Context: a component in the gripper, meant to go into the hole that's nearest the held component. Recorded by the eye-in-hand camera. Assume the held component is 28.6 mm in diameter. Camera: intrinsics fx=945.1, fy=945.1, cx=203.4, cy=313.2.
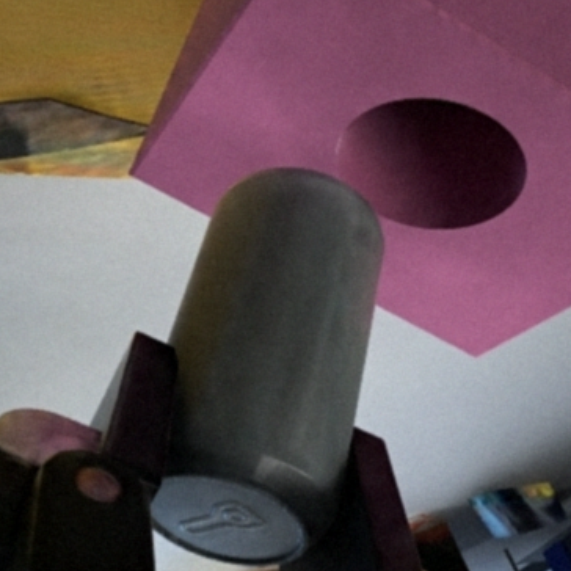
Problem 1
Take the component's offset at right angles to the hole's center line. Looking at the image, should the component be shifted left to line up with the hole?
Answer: No

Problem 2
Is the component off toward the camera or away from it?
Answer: toward

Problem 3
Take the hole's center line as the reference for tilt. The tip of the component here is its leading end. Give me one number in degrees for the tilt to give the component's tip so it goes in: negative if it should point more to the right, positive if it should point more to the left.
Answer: -2°

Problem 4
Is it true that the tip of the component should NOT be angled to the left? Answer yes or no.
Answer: yes

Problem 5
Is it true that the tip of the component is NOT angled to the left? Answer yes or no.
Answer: no

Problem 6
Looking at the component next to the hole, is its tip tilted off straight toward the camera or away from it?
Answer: Its tip is tilted off away from the camera.
